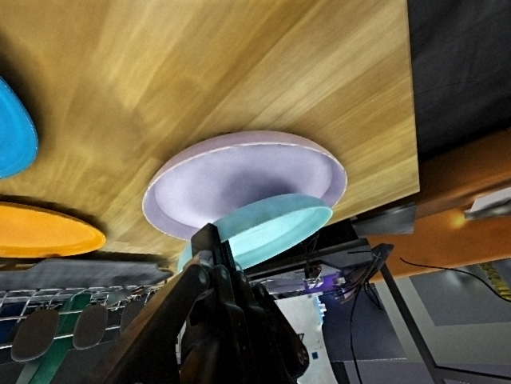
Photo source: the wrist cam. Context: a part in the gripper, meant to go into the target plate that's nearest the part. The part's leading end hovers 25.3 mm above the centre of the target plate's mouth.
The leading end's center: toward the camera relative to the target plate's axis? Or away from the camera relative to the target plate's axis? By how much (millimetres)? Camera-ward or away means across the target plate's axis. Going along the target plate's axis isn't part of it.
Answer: Can't tell exactly from this view: somewhere between 5 mm toward and 9 mm away. I'd look again from closer, or from another side.
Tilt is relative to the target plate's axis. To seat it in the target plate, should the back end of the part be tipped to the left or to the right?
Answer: left
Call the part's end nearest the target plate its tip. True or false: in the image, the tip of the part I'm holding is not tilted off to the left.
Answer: False
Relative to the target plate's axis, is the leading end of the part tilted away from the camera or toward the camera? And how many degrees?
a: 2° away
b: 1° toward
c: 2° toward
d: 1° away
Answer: c
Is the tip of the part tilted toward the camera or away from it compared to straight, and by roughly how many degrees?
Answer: Toward the camera, 2°
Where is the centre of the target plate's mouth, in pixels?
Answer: [250, 213]
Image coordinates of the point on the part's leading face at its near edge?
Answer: [249, 202]
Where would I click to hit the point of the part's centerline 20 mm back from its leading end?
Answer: [259, 247]
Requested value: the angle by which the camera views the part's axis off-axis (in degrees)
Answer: 74°
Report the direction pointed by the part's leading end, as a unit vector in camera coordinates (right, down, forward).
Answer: [-0.38, -0.80, 0.46]
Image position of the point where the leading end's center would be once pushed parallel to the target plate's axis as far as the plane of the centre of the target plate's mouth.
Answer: [250, 213]
